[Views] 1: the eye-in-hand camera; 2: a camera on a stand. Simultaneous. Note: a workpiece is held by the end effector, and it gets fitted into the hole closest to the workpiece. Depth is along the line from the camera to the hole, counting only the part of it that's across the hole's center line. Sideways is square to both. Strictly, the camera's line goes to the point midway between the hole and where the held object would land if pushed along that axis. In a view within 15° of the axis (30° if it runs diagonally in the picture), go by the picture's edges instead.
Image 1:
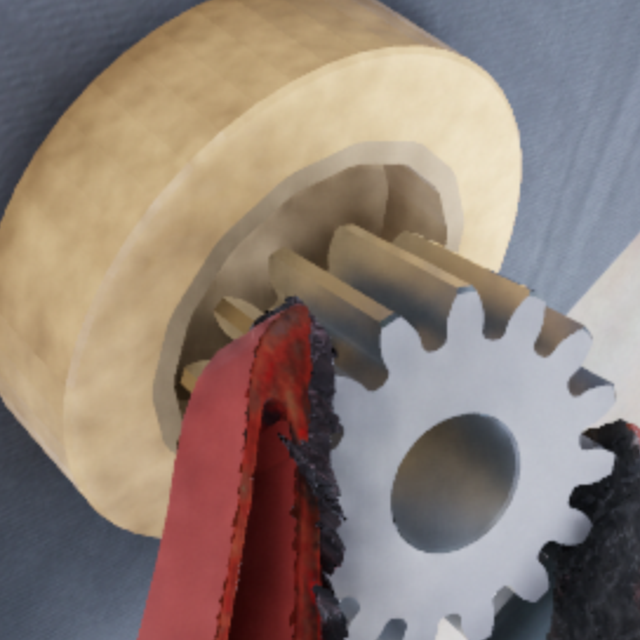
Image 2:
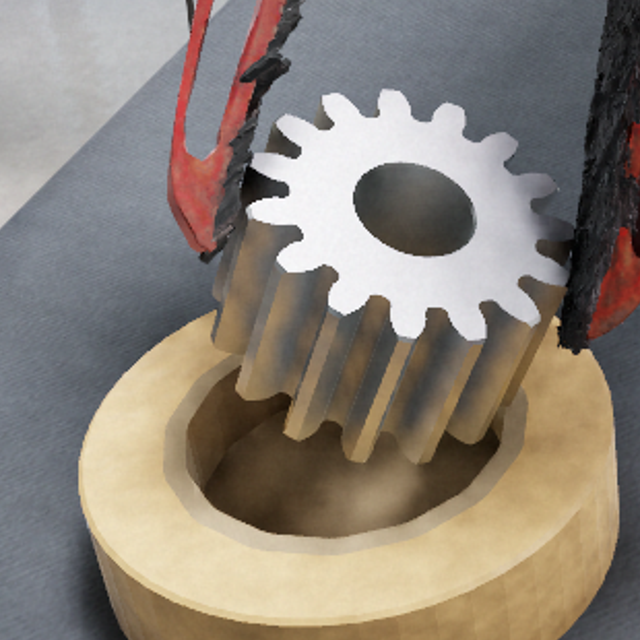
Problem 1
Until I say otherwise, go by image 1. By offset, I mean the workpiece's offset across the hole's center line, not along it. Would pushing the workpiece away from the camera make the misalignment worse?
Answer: No
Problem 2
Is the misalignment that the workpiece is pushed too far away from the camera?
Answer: No
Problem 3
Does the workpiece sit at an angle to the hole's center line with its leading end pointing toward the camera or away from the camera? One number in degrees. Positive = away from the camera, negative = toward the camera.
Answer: 24
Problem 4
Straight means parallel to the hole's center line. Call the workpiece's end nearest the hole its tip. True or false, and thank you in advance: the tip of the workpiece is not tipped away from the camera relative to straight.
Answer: False
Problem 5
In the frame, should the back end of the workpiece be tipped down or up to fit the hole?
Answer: down
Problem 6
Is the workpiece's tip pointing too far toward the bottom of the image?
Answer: Yes
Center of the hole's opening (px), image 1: [319, 316]
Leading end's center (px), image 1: [342, 396]
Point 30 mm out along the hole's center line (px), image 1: [486, 462]
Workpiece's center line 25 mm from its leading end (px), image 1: [455, 483]
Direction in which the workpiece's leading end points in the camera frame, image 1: [-0.48, -0.33, 0.81]
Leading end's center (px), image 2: [367, 335]
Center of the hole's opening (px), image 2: [345, 424]
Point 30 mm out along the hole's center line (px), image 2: [313, 243]
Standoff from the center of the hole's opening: 11.7 mm
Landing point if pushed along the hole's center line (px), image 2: [377, 402]
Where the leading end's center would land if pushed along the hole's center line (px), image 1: [282, 341]
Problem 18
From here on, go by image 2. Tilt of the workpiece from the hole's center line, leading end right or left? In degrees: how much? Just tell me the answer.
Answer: Left, 19 degrees
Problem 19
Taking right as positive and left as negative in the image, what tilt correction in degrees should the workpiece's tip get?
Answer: 19°
